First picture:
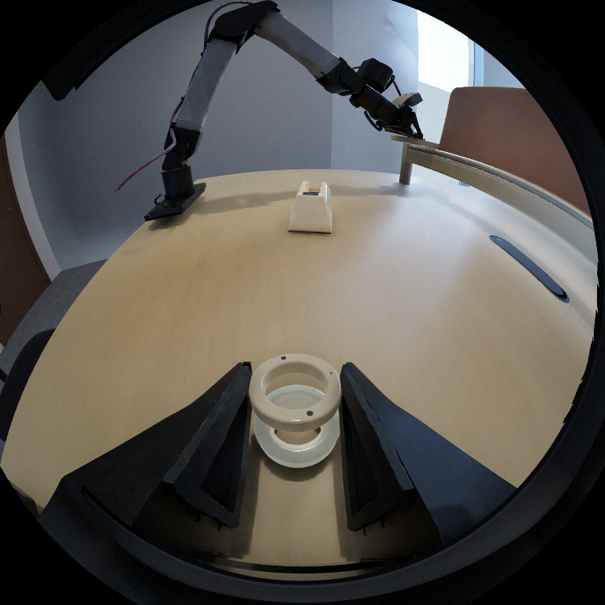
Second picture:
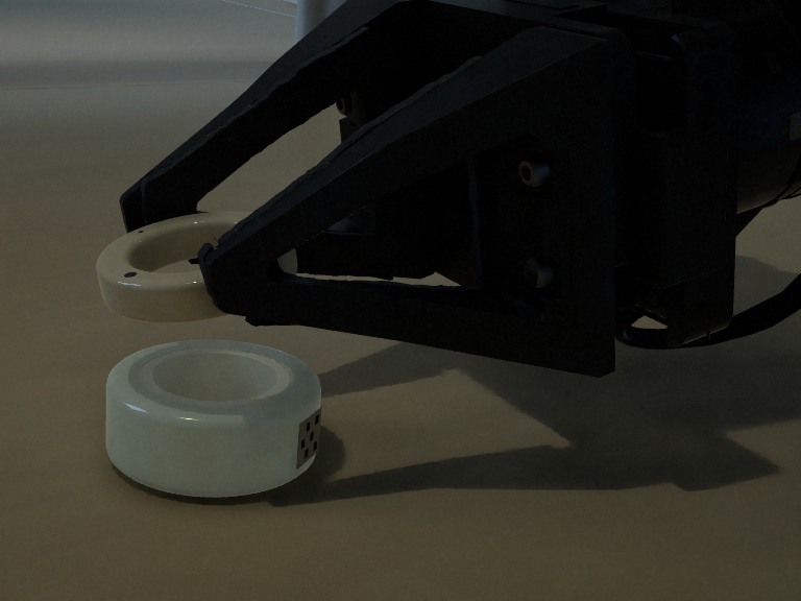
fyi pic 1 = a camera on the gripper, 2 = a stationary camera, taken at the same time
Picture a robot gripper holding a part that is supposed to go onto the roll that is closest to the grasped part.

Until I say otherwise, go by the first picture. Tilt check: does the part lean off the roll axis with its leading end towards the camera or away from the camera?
towards
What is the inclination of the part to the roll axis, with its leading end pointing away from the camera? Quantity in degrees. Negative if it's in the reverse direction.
-12
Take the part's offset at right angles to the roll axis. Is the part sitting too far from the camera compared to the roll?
Yes
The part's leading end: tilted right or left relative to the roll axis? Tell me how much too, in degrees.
left, 1°
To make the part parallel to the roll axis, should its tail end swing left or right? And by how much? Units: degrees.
left, 1°
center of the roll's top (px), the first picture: (296, 420)
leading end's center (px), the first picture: (295, 395)
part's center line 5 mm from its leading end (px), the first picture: (295, 388)
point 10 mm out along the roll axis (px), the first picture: (296, 412)
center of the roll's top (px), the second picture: (215, 375)
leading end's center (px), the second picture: (201, 282)
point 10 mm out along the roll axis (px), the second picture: (217, 330)
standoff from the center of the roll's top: 21 mm
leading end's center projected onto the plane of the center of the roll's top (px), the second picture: (198, 378)
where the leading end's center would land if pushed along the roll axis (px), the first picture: (296, 413)
